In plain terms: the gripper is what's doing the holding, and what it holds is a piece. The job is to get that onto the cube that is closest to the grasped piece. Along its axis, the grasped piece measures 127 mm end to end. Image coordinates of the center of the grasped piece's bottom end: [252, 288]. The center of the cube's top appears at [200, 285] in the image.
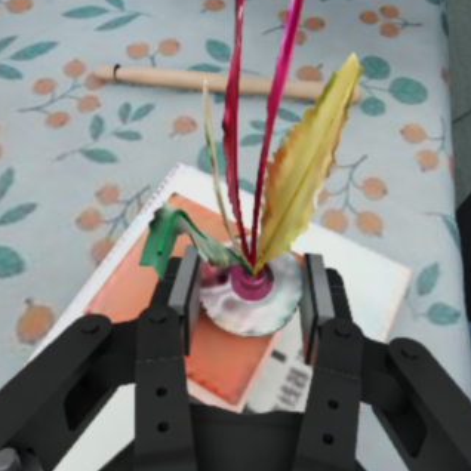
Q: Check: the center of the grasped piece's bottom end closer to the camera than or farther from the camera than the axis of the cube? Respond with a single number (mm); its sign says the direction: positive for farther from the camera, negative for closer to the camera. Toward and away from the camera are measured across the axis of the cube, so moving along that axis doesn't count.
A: -5.4
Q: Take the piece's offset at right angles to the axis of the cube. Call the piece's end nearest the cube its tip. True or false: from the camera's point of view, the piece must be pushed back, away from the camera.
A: True
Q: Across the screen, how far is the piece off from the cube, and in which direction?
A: 21.4 mm to the right
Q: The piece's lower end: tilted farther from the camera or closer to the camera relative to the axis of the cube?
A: Farther
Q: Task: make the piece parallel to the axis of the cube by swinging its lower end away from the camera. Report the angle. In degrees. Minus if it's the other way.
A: -2
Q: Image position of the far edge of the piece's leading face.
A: [249, 244]
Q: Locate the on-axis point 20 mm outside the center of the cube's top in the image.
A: [197, 266]
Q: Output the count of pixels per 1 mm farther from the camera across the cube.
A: 2.2
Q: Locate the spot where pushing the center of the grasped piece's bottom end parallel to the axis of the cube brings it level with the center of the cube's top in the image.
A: [252, 294]
